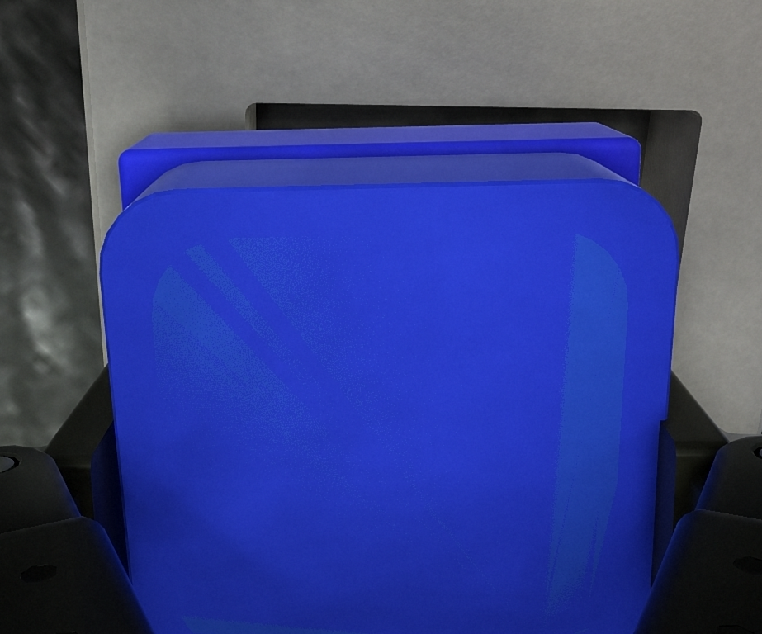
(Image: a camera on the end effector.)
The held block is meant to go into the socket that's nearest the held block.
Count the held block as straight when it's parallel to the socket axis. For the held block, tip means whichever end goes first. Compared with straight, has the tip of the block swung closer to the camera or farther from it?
farther
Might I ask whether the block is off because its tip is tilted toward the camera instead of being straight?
No
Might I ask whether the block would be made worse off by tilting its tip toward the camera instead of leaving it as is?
No
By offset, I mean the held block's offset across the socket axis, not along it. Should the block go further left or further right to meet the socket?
right
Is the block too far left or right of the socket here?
left
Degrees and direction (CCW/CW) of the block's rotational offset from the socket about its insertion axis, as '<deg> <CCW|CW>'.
2 CCW
